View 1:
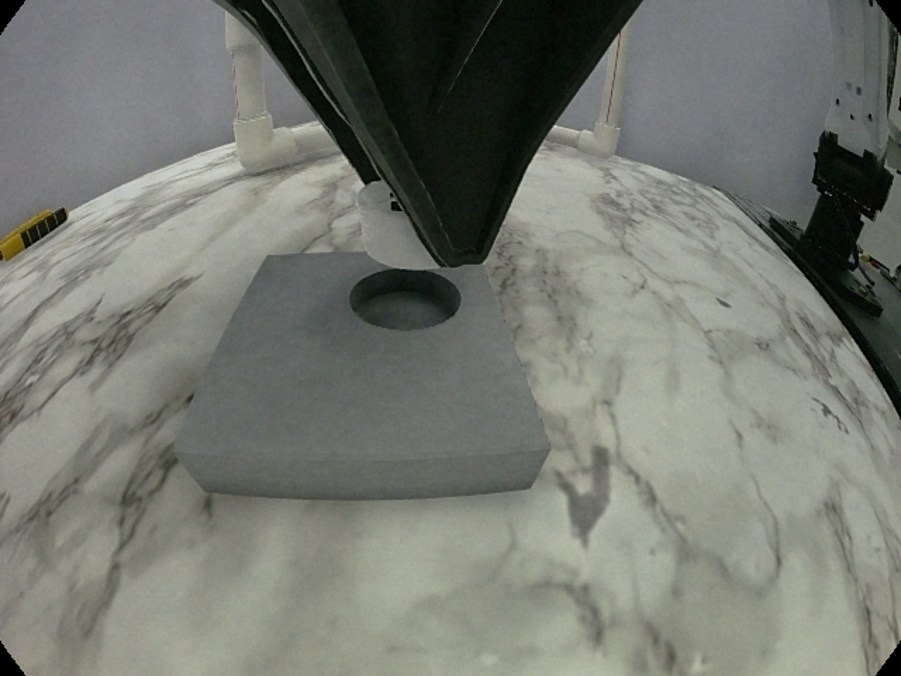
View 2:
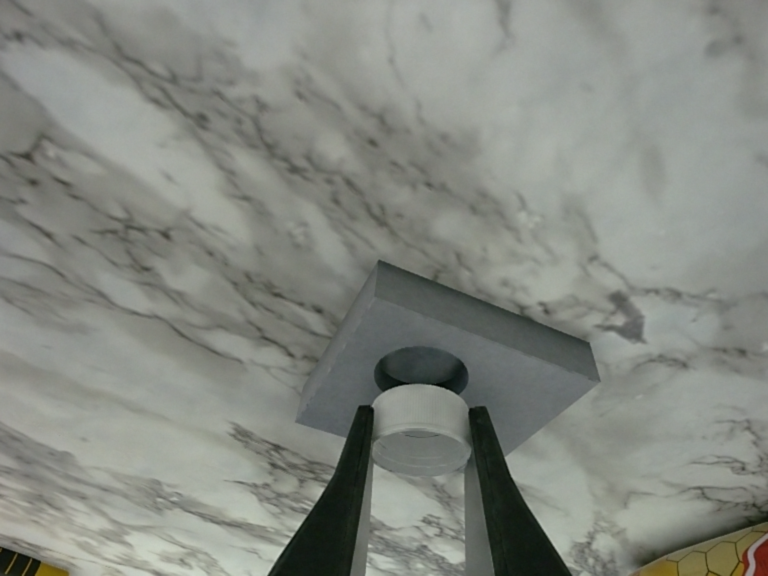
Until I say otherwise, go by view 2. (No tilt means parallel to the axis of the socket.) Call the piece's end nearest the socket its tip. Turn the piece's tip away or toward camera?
away
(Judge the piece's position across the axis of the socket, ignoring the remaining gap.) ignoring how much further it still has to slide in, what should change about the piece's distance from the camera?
make it farther
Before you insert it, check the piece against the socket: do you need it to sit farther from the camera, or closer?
Farther
